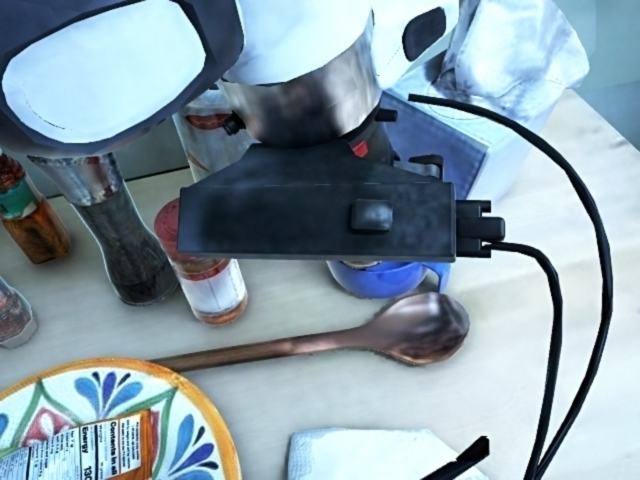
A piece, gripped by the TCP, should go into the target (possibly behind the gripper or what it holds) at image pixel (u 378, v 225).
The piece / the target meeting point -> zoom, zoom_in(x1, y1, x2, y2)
zoom_in(250, 160, 500, 410)
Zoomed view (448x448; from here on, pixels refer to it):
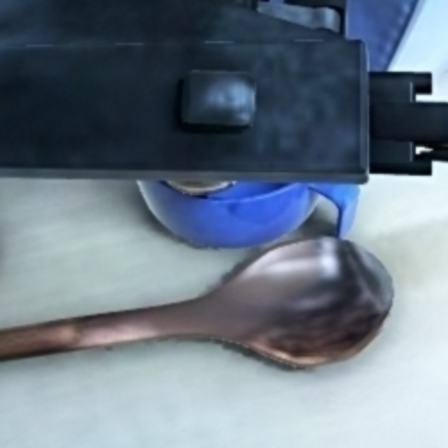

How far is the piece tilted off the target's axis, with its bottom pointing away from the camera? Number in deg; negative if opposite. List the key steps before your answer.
Bottom at (206, 149)
10 mm back along its center line: (201, 139)
If it were straight, that would be at (205, 135)
The difference has a component of 2.9 px closer to the camera
At about 1.59 px/mm, that's 2.9 / 1.59 = 1.8 mm
Its upper end leans asin(1.8 / 10) = 10° that way, so its bottom points farther from the camera
So: +10

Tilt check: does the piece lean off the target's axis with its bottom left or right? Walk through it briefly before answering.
Bottom at (206, 149)
10 mm back along its center line: (201, 139)
If it were straight, that would be at (205, 135)
The difference has a component of 3.7 px left
At about 2.15 px/mm, that's 3.7 / 2.15 = 1.7 mm
Its upper end leans asin(1.7 / 10) = 10° that way, so its bottom points right
So: right

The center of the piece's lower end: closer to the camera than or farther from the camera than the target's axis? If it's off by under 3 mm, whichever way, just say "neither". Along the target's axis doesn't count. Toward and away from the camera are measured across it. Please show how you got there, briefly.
Bottom at (206, 149), target at (230, 118)
Gap along the axis ≈ 14.4 mm
Pushed straight in, it lands at (207, 169)
Its miss has a component of 50.6 px closer to the camera
Scale that way ≈ 1.5 px/mm
Offset = 50.6 / 1.5 = 33.7 mm
So: closer

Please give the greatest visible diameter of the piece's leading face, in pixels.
104 px

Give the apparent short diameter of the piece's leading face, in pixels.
87 px

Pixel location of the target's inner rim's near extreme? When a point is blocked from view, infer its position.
(233, 197)

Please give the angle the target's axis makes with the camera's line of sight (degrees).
43°
